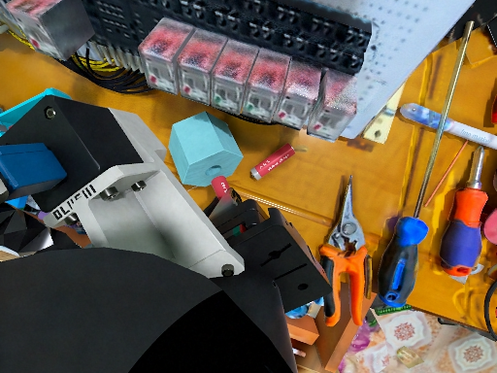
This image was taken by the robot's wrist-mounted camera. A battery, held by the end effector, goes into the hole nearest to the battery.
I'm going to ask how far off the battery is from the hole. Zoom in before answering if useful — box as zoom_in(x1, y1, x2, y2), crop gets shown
zoom_in(170, 140, 270, 240)
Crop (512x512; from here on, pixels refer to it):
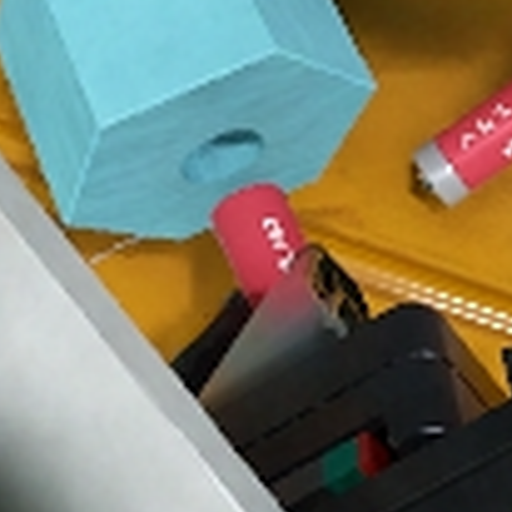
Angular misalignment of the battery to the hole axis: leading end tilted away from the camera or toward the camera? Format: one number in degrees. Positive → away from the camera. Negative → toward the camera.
-1.5
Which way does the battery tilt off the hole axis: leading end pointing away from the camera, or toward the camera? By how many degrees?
1.5° toward
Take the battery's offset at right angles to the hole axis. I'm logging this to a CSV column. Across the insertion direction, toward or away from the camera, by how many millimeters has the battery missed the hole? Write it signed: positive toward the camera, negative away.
-9.2
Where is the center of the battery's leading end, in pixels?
[244, 200]
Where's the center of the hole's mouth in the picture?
[223, 156]
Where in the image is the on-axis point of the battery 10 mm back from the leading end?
[265, 246]
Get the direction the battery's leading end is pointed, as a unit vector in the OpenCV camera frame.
[-0.43, -0.85, 0.31]
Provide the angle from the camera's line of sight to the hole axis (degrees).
63.0
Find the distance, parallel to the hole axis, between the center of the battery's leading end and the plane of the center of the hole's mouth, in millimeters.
5.3 mm
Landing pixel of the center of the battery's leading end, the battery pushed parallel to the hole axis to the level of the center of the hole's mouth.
[233, 177]
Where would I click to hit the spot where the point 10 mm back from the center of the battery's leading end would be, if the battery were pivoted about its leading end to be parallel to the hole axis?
[265, 246]
